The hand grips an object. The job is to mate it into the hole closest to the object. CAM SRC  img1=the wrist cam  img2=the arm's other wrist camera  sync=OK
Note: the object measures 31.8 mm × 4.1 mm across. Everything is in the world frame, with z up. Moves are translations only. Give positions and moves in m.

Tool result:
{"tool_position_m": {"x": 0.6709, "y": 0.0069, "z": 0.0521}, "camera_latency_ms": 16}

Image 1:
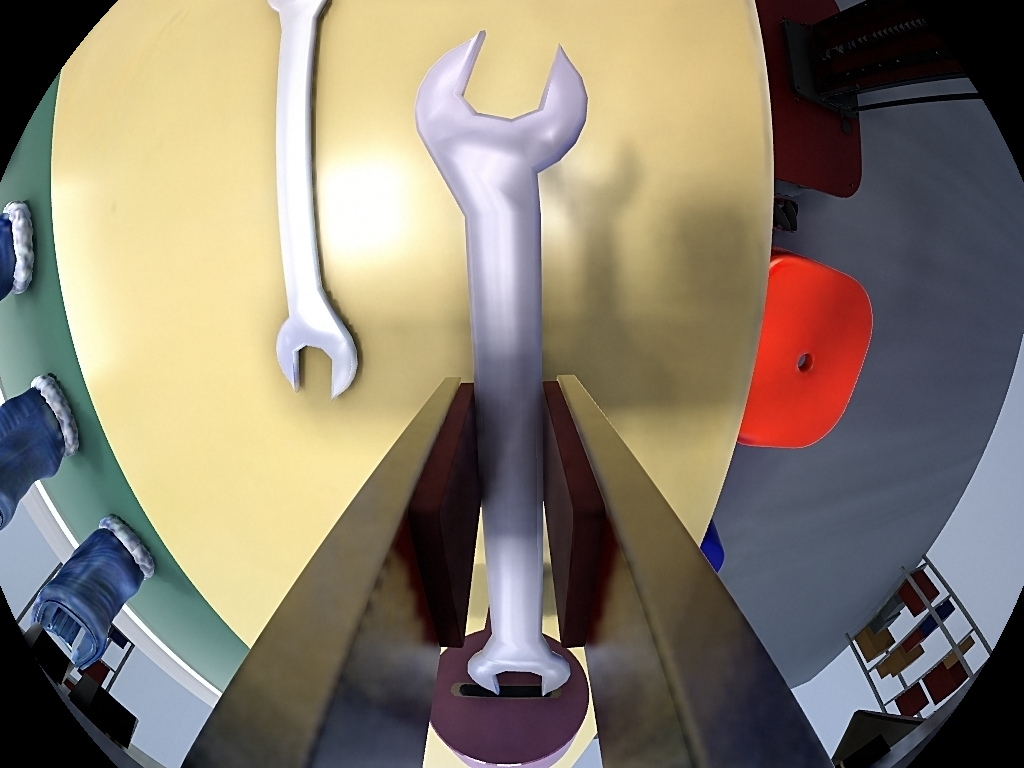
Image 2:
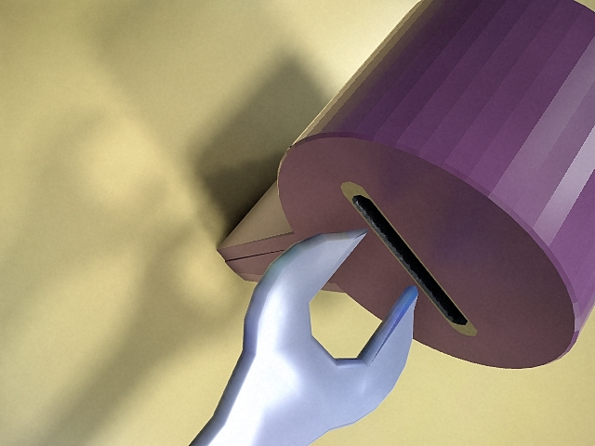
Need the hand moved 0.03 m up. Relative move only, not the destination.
{"x": 0.0000, "y": 0.0000, "z": 0.0300}
